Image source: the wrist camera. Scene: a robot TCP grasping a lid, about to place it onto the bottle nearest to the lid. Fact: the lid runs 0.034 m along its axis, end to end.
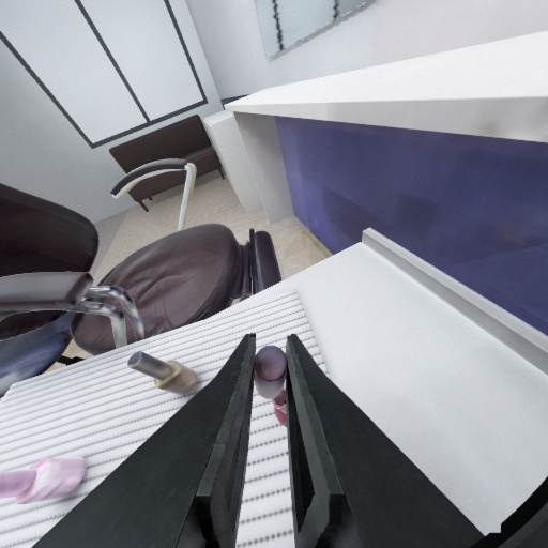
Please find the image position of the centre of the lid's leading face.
x=269, y=381

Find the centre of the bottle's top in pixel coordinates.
x=280, y=397

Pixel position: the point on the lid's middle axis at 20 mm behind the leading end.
x=270, y=371

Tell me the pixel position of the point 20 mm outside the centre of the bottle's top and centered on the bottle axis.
x=272, y=390

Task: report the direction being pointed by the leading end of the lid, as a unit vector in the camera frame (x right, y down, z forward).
[-0.04, 0.67, 0.74]

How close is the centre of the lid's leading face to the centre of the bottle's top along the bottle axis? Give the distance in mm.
27 mm

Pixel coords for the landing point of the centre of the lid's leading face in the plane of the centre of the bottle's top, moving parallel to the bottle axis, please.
x=280, y=392

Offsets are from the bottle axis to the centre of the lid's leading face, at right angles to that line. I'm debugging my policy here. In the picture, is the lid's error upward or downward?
Upward

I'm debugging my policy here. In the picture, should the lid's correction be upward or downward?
Downward

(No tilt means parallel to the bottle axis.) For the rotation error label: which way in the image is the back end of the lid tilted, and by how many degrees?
Right, 17°
